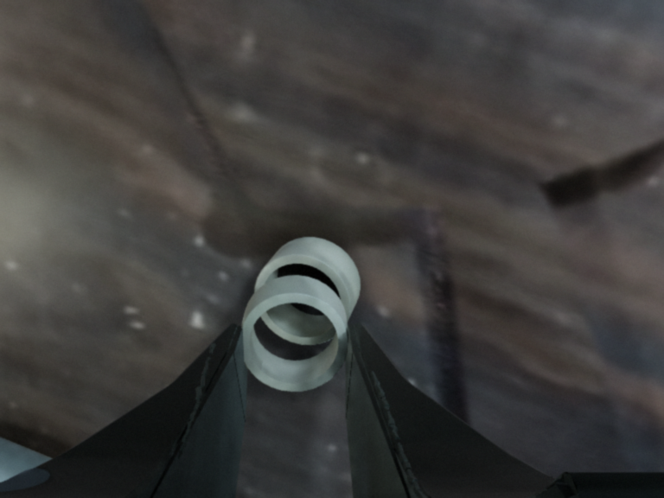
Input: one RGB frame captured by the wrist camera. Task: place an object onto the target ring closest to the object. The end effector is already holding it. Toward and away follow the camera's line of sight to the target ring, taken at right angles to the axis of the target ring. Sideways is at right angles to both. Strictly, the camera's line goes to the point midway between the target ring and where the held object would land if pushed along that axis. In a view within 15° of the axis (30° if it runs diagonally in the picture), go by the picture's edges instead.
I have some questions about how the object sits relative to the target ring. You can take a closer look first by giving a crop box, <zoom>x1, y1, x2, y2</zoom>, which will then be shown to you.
<zoom>220, 200, 410, 390</zoom>
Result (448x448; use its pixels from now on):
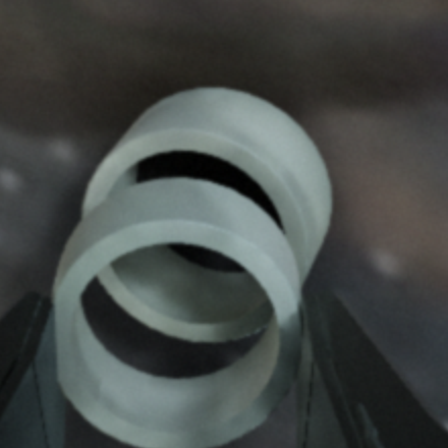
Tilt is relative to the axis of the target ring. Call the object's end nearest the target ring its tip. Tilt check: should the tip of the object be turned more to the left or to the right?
right
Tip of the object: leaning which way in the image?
Left
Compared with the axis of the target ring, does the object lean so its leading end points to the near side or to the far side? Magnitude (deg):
far side, 10°
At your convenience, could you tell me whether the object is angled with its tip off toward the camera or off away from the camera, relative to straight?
Away
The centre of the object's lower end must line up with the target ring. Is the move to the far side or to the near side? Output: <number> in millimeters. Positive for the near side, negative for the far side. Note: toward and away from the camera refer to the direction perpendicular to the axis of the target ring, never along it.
2
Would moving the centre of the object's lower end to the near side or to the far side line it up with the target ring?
near side
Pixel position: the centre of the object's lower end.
(178, 290)
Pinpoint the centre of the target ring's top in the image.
(192, 239)
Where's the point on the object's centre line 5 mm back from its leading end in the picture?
(176, 314)
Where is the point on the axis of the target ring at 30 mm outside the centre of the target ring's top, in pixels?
(80, 414)
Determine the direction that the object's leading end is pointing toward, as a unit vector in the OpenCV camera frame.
[-0.02, -0.32, 0.95]
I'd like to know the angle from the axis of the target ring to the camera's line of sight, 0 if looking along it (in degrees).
31°
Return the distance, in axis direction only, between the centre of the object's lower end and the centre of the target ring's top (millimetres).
5 mm
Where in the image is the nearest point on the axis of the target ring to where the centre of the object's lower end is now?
(176, 264)
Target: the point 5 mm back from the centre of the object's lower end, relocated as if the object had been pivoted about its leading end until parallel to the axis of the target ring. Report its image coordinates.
(161, 317)
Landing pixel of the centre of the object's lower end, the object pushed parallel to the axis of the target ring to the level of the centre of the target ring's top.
(194, 264)
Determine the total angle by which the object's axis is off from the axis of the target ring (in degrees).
15°
